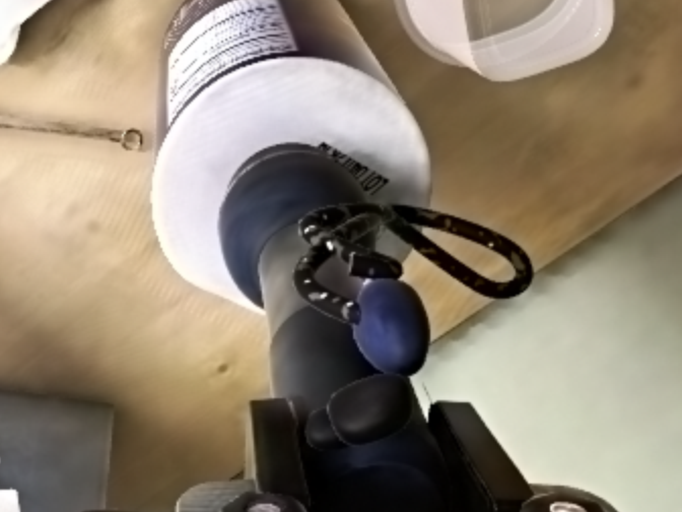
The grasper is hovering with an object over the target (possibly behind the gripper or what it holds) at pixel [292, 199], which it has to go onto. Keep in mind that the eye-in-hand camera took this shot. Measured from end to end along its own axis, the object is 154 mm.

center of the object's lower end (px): [288, 206]
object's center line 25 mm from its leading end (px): [296, 235]
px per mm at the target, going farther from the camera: 3.0
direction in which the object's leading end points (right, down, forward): [0.00, -0.45, 0.89]
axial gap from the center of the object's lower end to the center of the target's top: 0.0060 m
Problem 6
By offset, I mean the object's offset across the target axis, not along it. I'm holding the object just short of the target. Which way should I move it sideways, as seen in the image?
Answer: Right.
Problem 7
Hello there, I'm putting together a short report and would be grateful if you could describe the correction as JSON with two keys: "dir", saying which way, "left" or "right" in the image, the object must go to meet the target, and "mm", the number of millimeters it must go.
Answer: {"dir": "right", "mm": 1.4}
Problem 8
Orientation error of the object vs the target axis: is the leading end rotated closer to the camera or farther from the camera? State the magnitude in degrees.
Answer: 5° farther
